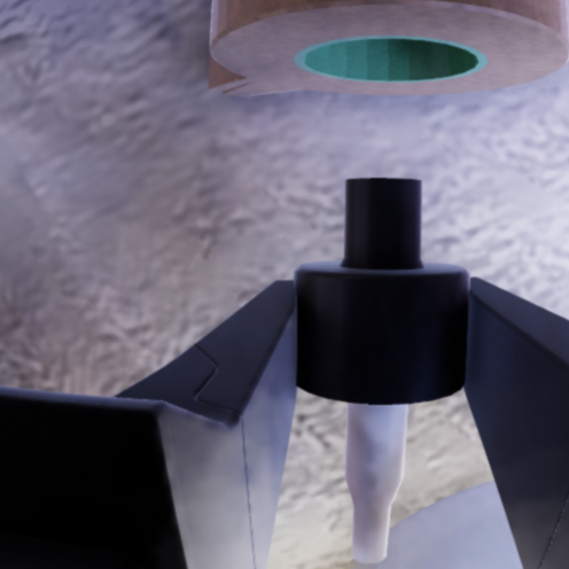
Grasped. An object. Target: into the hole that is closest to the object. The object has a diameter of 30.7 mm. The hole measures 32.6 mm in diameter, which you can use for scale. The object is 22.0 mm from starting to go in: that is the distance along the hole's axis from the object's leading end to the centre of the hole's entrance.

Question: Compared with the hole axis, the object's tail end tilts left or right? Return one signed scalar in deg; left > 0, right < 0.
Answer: -1
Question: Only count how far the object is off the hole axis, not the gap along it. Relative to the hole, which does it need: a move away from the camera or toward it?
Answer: away
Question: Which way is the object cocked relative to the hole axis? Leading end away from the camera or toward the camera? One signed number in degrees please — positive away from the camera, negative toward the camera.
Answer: 1
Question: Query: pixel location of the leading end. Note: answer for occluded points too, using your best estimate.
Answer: [383, 180]
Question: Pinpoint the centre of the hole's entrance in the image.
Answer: [390, 62]
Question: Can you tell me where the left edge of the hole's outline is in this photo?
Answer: [303, 62]
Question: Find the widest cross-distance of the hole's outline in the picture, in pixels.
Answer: 175
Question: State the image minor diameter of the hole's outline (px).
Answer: 42
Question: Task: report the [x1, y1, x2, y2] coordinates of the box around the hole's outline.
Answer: [303, 38, 478, 80]
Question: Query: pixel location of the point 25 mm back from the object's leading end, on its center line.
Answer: [380, 323]
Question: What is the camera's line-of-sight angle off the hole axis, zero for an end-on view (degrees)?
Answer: 76
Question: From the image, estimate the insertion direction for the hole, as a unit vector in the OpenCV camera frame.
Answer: [0.02, -1.00, 0.03]
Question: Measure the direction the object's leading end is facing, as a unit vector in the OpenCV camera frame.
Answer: [0.02, -1.00, 0.05]
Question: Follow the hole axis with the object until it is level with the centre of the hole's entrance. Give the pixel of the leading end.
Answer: [384, 56]
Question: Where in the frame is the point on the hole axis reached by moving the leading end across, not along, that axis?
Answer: [389, 181]
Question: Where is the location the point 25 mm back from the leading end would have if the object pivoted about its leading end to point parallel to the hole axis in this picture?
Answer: [379, 322]
